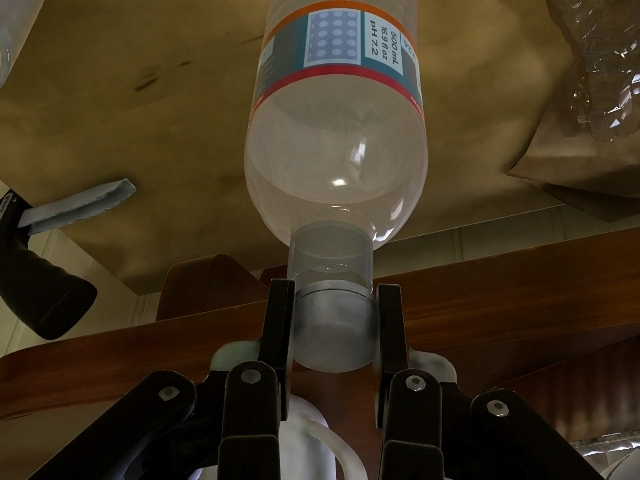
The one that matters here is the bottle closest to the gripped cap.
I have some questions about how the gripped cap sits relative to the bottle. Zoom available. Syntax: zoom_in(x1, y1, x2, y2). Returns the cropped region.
zoom_in(290, 230, 470, 410)
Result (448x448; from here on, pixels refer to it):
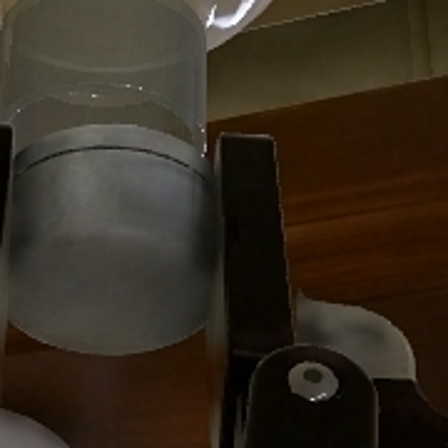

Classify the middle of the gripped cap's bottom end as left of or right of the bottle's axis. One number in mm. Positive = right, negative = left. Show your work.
Leading end at (109, 191), bottle at (97, 146)
Gap along the axis ≈ 4.7 mm
Pushed straight on, it lands at (111, 158)
Its miss has a component of 14.0 px right
Scale that way ≈ 8.27 px/mm
Offset = 14.0 / 8.27 = 1.7 mm
Answer: 1.7

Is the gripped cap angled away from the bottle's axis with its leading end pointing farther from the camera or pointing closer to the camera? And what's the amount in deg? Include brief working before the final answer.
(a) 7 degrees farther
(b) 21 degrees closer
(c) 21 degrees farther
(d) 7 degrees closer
If it were straight, the gripped cap would be seen about 59° from end-on
It's seen about 52° from end-on
Its rear end leans 59 - 52 = 7° closer to the camera, so its leading end points farther from the camera
Answer: a

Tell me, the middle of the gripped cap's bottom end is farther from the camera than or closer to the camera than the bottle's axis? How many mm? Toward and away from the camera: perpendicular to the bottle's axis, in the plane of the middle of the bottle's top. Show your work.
Leading end at (109, 191), bottle at (97, 146)
Gap along the axis ≈ 4.7 mm
Pushed straight on, it lands at (111, 158)
Its miss has a component of 11.7 px farther from the camera
Scale that way ≈ 4.47 px/mm
Offset = 11.7 / 4.47 = 2.6 mm
Answer: farther, 2.6 mm
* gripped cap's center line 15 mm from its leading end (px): (108, 297)
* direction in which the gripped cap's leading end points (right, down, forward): [0.03, -0.73, 0.69]
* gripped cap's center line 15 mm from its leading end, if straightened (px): (105, 304)
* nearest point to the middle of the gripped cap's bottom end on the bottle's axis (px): (96, 179)
